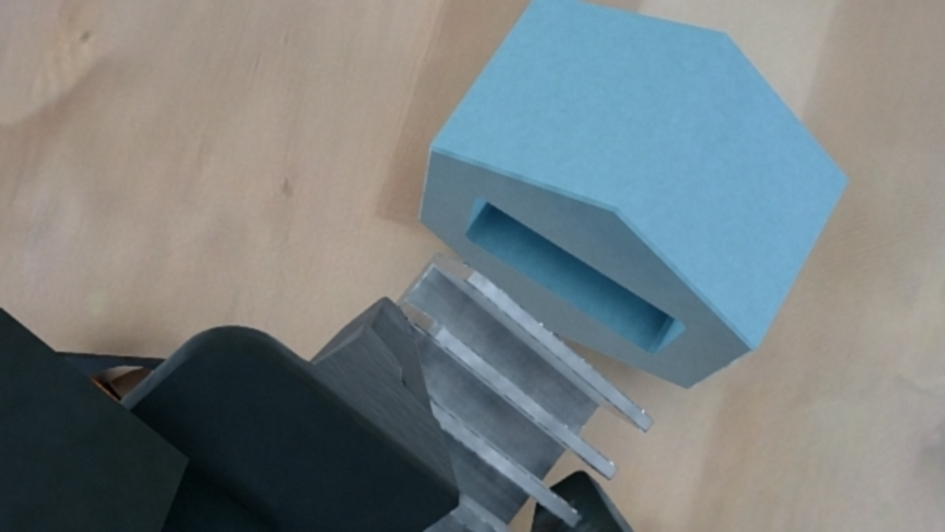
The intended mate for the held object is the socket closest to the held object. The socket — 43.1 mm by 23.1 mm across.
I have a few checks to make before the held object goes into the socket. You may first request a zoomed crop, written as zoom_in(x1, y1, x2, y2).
zoom_in(380, 20, 880, 520)
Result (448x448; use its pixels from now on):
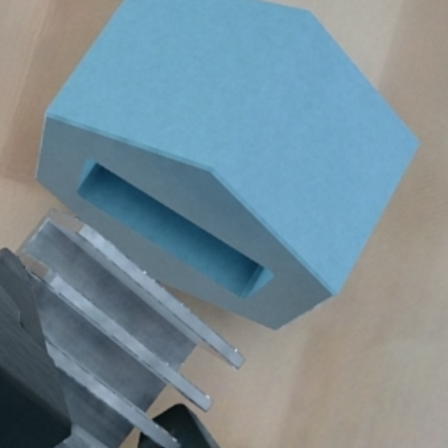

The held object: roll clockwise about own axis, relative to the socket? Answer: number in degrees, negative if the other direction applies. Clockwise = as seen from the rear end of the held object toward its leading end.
26

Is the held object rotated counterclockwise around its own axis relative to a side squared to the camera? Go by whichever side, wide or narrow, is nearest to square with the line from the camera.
no

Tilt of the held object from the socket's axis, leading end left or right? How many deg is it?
6° right
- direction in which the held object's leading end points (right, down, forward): [0.62, -0.78, 0.10]

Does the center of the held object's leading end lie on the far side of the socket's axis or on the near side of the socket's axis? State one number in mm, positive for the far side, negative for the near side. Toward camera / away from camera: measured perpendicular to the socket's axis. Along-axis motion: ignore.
-12.5

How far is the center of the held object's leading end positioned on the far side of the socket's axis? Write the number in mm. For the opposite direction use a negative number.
-12.5
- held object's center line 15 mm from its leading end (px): (98, 345)

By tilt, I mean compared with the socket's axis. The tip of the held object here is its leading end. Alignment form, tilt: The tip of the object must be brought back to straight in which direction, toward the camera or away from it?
The tip must be brought back 11° away from the camera.

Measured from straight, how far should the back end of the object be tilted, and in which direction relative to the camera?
11°, toward the camera
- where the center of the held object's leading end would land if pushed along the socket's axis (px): (188, 217)
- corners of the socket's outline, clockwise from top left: (86, 156), (276, 274), (244, 300), (75, 193)
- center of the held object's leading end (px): (148, 282)
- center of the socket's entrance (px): (169, 231)
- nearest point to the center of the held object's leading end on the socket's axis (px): (131, 292)
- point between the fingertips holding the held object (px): (91, 340)
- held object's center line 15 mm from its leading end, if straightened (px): (106, 349)
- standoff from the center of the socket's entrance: 15.2 mm
